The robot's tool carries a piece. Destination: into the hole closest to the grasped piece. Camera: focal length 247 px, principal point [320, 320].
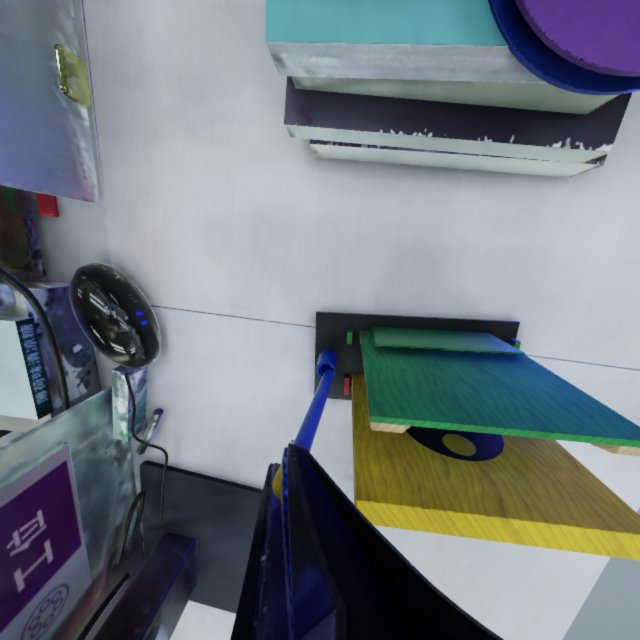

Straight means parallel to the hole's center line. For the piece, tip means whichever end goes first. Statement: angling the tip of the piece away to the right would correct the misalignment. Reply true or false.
false

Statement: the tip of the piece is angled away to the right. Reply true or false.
true

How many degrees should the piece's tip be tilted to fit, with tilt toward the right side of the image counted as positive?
-4.7°

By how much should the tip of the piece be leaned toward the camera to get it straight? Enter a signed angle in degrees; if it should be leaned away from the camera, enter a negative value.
4.3°

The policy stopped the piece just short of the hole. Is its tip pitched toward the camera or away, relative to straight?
Its tip is pitched away from the camera.

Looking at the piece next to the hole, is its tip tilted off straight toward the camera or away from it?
Its tip is tilted off away from the camera.

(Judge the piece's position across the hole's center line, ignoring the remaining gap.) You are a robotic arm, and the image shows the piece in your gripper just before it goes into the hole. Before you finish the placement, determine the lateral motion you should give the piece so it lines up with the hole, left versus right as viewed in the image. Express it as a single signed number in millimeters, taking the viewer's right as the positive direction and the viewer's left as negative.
-3.8 mm

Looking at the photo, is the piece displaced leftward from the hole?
No

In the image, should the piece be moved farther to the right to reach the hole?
No
